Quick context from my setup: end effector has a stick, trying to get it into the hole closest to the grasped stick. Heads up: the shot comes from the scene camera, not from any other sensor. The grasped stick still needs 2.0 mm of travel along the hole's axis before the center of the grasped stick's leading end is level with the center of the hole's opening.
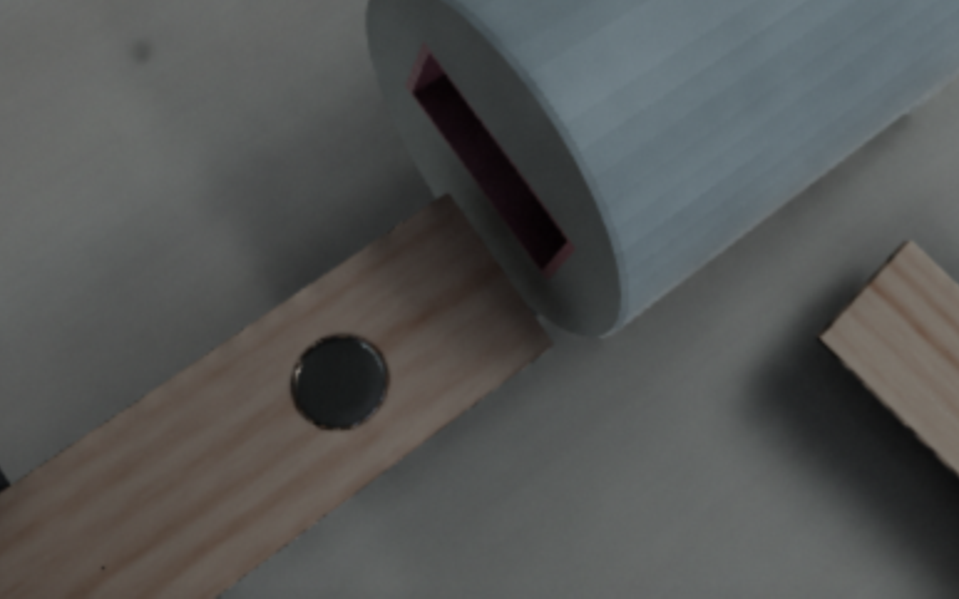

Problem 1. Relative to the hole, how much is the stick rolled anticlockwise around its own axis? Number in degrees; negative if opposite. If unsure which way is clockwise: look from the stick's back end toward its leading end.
-5
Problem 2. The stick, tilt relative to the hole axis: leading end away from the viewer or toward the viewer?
Toward
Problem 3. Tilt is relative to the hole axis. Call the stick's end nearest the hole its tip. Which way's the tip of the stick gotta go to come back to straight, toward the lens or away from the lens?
Away
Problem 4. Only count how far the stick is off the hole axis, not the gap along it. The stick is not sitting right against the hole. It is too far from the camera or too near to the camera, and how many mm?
Too far from the camera, by 9.0 mm.
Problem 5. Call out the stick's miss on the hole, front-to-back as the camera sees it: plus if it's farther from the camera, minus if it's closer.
+9.0 mm
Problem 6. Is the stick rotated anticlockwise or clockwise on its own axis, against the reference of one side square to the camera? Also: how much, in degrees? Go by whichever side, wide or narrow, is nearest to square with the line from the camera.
0°
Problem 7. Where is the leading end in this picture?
(496, 271)
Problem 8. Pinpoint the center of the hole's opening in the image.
(487, 163)
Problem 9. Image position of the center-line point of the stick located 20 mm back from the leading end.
(312, 402)
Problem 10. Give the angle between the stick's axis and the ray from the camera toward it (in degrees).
80
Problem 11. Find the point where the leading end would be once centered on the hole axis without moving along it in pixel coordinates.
(468, 175)
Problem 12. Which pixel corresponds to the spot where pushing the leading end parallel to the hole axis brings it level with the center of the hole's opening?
(513, 259)
